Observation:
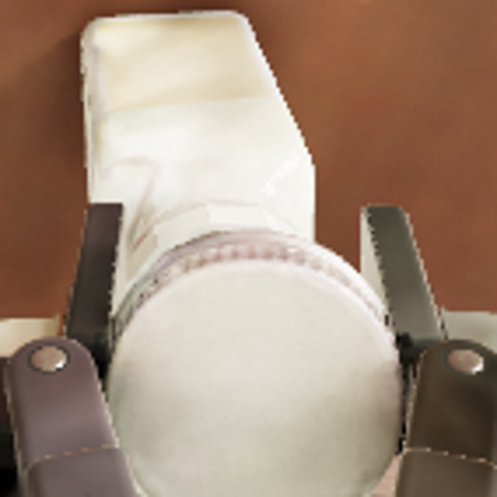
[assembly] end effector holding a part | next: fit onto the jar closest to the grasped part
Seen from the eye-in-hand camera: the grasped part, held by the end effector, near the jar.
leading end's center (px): x=250, y=374
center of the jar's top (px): x=224, y=315
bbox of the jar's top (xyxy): [119, 222, 328, 403]
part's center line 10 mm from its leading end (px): x=254, y=403
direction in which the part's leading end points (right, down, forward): [0.01, -0.10, 0.99]
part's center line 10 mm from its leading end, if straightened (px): x=262, y=418
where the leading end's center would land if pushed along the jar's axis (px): x=216, y=244
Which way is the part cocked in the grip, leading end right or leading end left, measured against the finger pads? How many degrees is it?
1° left
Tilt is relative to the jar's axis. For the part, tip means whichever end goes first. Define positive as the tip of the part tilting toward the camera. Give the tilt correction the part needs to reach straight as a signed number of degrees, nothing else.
15
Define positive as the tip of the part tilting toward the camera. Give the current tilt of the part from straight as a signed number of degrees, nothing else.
-15
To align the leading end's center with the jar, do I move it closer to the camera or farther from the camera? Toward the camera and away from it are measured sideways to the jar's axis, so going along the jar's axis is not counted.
farther
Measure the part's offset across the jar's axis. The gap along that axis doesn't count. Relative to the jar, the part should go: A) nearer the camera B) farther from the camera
B
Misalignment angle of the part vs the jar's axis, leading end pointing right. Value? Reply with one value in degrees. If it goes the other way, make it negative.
3
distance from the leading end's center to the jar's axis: 15.0 mm
